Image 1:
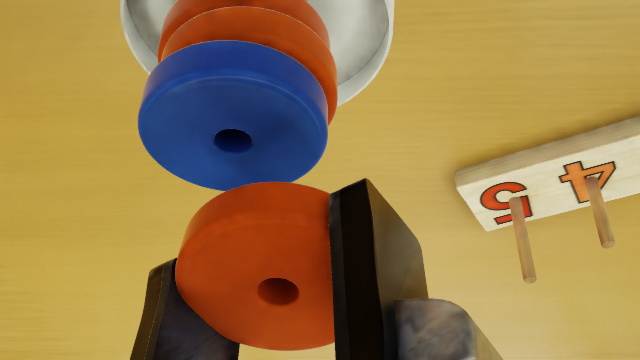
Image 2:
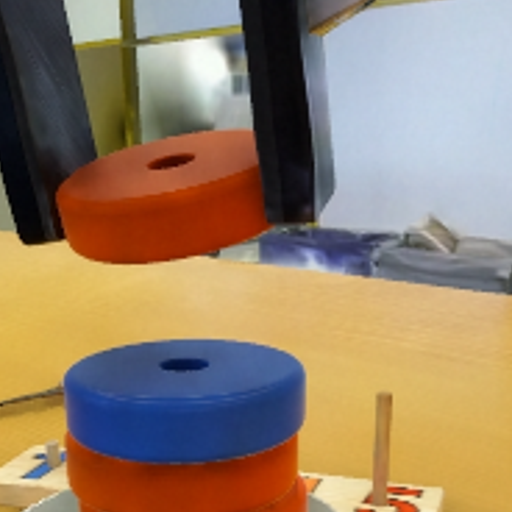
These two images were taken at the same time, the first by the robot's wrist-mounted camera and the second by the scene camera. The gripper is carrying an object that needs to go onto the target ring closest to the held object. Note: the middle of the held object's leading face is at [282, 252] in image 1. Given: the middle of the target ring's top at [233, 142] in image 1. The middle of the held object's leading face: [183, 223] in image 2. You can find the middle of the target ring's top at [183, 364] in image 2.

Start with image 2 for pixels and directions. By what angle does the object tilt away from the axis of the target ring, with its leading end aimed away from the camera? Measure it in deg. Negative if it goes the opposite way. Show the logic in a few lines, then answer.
If it were straight, the object would be seen about 84° from end-on
It's seen about 73° from end-on
Its tail end leans 84 - 73 = 11° nearer to the camera, so its leading end points further from the camera
So: 11
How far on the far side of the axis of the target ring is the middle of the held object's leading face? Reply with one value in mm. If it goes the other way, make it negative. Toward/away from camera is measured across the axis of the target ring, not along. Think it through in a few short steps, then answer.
Image 2: leading end at [183, 223], target ring at [183, 364]
Image 1: leading end at [282, 252], target ring at [233, 142]
Let g be the gap along the axis, d the offset away from image 2's camera, and s the offset to the right in image 2
s ≈ 0.8 mm
In image 2 it looks 22.5 mm out along the axis: 0.97 g + 0.25 d = 22.5
In image 1 it looks 11.3 mm across the axis (right is positive): 0.88 d - 0.48 s = 11.3
Solving: g = 19.8 mm, d = 13.3 mm
So: 13.3
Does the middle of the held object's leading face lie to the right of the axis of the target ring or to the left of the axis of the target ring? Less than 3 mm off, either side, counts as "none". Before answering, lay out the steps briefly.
Leading end at [183, 223], target ring at [183, 364]
Gap along the axis ≈ 19.8 mm
Pushed straight on, it lands at [188, 343]
Its miss has a component of 5.3 px to the right
Scale that way ≈ 6.19 px/mm
Offset = 5.3 / 6.19 = 0.9 mm
So: none
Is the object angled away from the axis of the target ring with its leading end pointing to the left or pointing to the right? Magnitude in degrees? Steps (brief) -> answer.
Leading end at [183, 223]
10 mm back along its center line: [170, 160]
If it were straight, that would be at [180, 157]
The difference has a component of 10.2 px to the left
At about 6.41 px/mm, that's 10.2 / 6.41 = 1.6 mm
Its tail end leans asin(1.6 / 10) = 9° that way, so its leading end points to the right
So: 9° right
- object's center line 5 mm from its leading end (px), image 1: [280, 272]
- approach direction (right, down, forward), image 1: [0.00, -0.81, 0.59]
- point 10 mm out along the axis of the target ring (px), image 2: [181, 299]
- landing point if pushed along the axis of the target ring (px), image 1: [285, 169]
